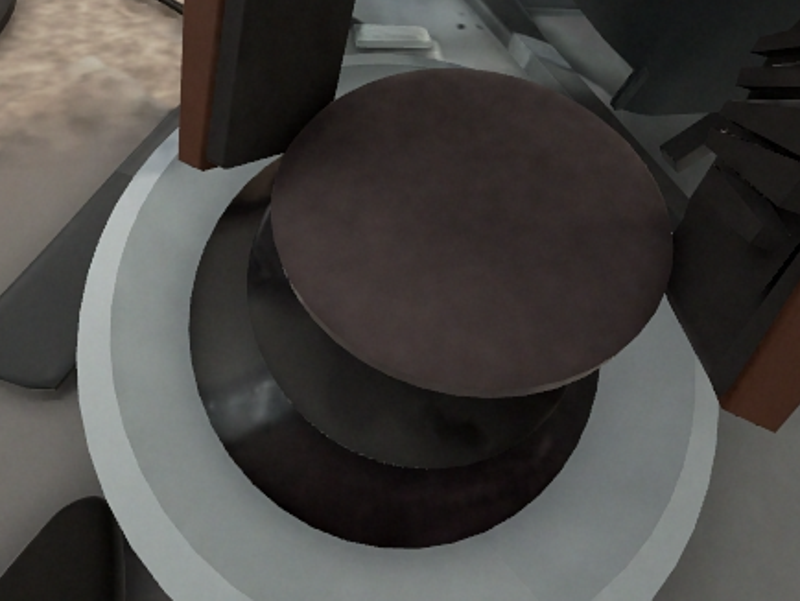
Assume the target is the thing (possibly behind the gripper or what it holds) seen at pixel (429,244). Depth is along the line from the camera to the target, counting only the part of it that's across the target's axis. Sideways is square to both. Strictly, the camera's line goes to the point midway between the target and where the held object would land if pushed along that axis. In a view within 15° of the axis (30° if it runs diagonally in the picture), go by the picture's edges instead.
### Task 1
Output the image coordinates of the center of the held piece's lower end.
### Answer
[464, 196]
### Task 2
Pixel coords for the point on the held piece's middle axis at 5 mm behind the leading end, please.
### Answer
[468, 175]
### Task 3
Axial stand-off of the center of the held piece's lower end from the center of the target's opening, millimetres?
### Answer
17.9 mm
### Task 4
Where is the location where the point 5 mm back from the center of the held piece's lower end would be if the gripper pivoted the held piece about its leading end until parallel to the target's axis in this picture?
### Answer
[474, 177]
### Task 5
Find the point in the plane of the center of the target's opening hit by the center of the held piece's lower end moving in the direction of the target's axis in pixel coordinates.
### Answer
[438, 247]
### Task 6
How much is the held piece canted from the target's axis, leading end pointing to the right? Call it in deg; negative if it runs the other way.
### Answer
10
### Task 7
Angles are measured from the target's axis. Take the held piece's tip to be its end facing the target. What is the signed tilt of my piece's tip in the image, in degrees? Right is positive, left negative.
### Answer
10°
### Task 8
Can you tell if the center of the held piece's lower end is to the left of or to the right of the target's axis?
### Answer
right
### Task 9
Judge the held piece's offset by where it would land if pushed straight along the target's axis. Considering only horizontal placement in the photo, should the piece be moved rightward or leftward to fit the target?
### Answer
It should be moved leftward.
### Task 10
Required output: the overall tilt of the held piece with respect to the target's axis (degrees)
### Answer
10
